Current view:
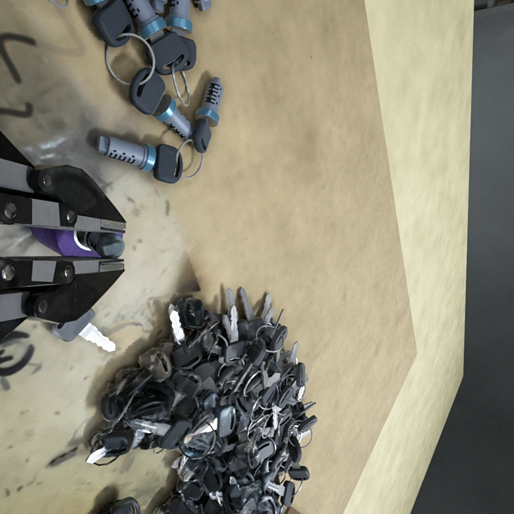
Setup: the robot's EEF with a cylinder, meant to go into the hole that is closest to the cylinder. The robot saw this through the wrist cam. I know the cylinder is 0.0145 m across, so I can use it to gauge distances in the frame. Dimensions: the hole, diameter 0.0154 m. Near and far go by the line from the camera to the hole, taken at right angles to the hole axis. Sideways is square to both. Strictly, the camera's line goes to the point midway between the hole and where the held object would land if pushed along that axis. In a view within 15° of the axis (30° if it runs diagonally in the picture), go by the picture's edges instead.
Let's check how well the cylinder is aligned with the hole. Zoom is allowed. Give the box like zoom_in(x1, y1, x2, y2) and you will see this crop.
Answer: zoom_in(60, 180, 160, 280)
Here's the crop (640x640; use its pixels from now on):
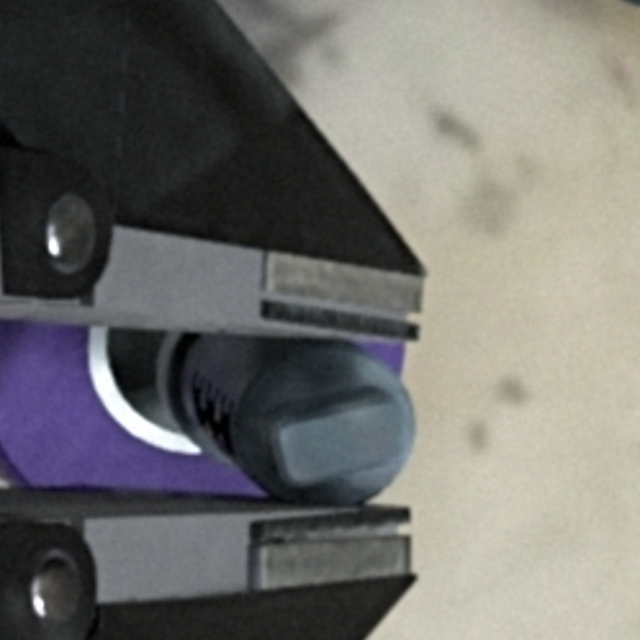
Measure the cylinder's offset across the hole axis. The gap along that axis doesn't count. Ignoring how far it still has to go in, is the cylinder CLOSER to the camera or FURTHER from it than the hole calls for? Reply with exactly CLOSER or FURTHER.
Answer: FURTHER
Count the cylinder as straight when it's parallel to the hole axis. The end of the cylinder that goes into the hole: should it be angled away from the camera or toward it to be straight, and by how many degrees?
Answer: Toward the camera, 12°
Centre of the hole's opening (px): [206, 344]
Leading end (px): [255, 373]
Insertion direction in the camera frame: [-0.73, -0.22, 0.65]
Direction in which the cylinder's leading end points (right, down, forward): [-0.57, -0.20, 0.80]
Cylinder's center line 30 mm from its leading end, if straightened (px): [435, 448]
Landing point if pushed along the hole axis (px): [239, 366]
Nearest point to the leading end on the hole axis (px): [221, 350]
